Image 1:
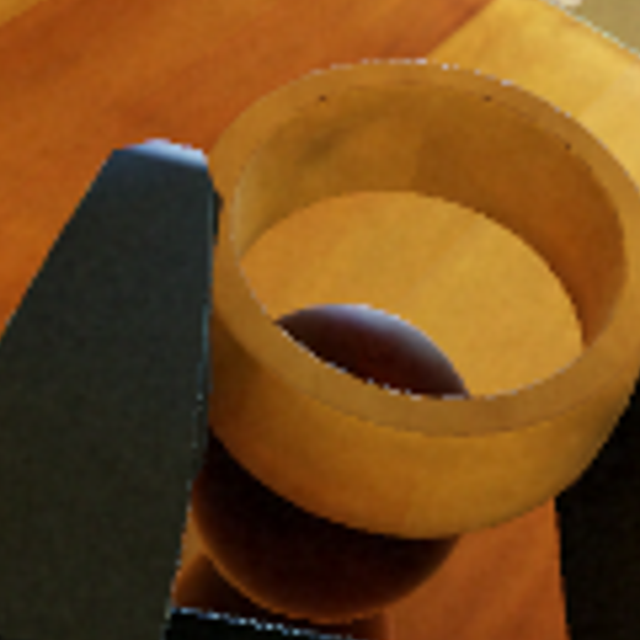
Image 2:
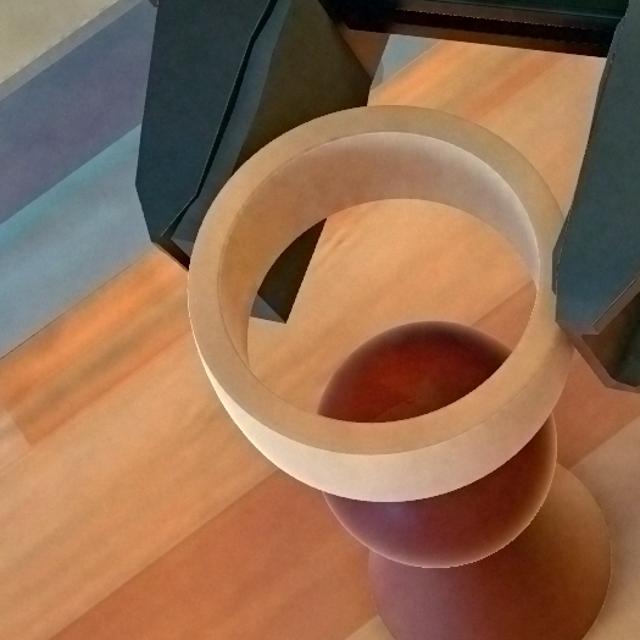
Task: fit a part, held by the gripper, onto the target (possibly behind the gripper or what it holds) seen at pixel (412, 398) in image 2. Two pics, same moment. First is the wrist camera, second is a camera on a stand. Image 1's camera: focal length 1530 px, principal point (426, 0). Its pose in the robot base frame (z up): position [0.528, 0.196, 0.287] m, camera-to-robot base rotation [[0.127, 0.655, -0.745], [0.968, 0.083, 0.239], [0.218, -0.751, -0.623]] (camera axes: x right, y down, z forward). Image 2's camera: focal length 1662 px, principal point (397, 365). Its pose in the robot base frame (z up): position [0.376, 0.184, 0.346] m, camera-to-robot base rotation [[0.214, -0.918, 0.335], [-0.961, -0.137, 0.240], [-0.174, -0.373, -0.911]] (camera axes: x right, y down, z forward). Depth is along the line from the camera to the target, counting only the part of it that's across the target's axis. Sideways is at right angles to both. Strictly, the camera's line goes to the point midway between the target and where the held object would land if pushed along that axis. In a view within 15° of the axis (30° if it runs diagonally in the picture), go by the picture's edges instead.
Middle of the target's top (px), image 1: (364, 363)
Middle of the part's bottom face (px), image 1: (404, 332)
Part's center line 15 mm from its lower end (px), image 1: (430, 228)
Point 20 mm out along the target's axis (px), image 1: (407, 228)
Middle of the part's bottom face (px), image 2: (394, 331)
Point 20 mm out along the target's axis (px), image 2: (381, 331)
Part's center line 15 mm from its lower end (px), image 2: (378, 272)
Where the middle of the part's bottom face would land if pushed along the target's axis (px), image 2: (409, 364)
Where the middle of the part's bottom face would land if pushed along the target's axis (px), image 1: (382, 398)

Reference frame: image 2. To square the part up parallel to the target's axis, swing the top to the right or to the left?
Left

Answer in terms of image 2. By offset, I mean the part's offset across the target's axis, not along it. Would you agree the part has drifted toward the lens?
No

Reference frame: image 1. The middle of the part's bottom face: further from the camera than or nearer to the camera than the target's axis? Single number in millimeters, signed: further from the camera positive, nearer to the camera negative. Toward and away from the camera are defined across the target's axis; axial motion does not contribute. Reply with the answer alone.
-3.3

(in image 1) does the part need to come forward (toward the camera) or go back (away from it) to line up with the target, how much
back, 3.3 mm
